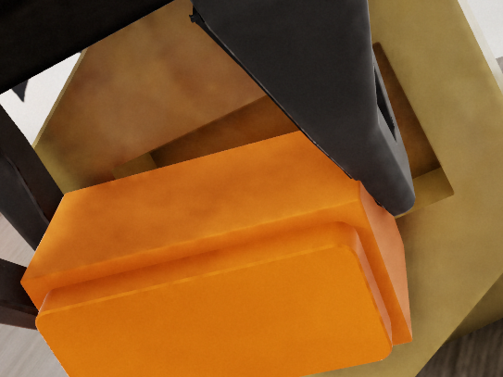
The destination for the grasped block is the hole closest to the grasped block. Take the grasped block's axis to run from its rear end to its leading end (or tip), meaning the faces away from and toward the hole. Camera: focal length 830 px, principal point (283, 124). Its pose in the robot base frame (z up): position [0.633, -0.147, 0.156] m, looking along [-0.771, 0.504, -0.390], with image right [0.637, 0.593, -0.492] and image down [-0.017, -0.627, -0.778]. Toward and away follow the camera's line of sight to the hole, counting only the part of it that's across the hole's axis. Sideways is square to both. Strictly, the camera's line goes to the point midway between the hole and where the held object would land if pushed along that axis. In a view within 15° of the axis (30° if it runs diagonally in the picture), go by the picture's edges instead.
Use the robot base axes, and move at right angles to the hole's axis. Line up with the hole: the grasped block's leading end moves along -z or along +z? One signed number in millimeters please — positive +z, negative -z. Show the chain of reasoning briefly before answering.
Move right ≈ 3.6 mm, along [0.55, 0.18, -0.81]
Move to the far side ≈ -9.4 mm, along [-0.58, -0.62, -0.53]
z: 3.6 × -0.81 + -9.4 × -0.53 = 2.1 mm
So: 2.1
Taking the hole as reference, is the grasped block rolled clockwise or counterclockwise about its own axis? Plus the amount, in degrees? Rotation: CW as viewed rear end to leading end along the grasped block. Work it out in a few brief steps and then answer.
Across its leading end, its midline runs from (98, 252) to (382, 182)
Matched to the hole, that would run from (112, 272) to (371, 160)
So it's rolled about 10° clockwise
So: 10° clockwise
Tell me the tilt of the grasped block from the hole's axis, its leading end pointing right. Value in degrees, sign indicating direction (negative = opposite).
-12
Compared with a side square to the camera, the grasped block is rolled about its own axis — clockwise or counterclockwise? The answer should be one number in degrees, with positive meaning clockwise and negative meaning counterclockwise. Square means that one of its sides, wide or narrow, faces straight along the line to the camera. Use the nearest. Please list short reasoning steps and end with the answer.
Across its leading end, its midline runs from (98, 252) to (382, 182)
Square to the camera, that would run from (83, 190) to (383, 247)
So it's rolled about 30° counterclockwise
So: -30
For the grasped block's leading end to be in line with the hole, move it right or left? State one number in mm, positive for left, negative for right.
-3.6
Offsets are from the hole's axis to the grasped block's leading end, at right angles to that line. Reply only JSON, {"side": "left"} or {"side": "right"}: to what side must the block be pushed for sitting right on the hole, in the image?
{"side": "right"}
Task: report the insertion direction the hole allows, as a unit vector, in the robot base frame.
[-0.60, 0.77, -0.24]
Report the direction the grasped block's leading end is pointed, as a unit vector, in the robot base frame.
[-0.61, 0.79, 0.02]
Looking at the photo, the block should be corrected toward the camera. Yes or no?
Yes
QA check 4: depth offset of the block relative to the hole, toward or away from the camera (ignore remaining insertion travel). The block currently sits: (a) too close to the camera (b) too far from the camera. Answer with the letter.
b
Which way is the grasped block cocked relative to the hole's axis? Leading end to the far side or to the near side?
Near side
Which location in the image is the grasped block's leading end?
(234, 219)
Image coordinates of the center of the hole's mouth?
(276, 181)
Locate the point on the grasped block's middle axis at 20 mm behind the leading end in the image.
(222, 282)
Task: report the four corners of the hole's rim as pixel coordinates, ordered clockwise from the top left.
(110, 169), (378, 41), (455, 194), (187, 303)
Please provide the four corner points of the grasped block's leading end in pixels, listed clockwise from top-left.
(64, 192), (358, 113), (404, 245), (130, 308)
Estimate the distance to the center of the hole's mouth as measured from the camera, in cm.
18.0 cm
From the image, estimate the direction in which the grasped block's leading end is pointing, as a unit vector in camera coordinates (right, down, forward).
[0.07, -0.50, 0.86]
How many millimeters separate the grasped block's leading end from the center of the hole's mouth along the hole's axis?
6.7 mm
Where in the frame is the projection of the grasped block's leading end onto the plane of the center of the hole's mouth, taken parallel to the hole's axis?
(242, 207)
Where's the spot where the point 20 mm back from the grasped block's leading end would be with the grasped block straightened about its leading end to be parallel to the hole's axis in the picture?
(209, 260)
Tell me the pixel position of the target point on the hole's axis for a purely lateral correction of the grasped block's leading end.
(269, 193)
